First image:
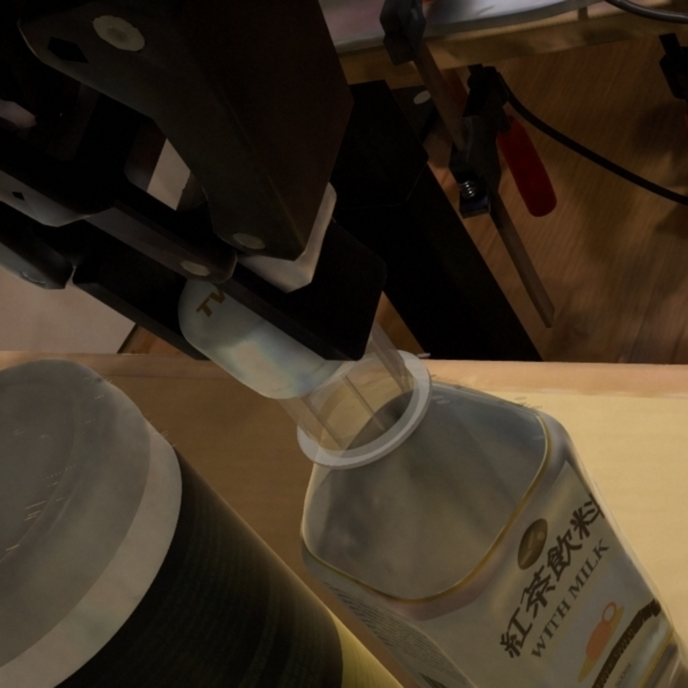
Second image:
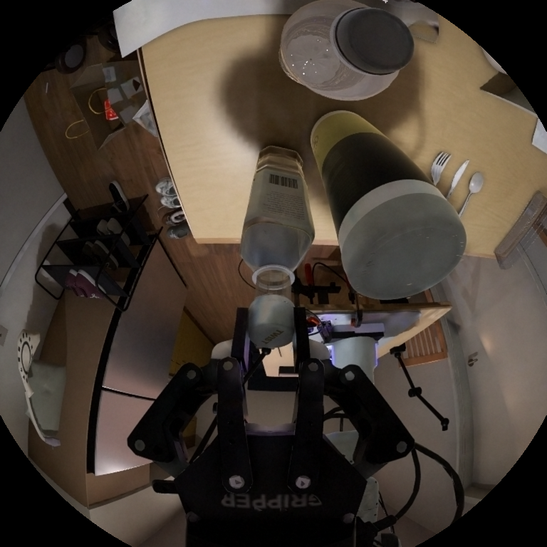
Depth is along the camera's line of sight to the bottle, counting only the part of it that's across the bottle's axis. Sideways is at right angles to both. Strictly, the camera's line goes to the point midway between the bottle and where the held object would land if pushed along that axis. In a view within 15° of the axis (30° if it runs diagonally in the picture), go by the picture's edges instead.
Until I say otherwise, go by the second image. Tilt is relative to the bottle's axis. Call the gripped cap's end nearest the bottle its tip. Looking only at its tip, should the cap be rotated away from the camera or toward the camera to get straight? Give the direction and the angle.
Toward the camera, 15°

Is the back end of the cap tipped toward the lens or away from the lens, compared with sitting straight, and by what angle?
Toward the lens, 15°

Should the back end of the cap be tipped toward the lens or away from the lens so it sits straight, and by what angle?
Away from the lens, 15°
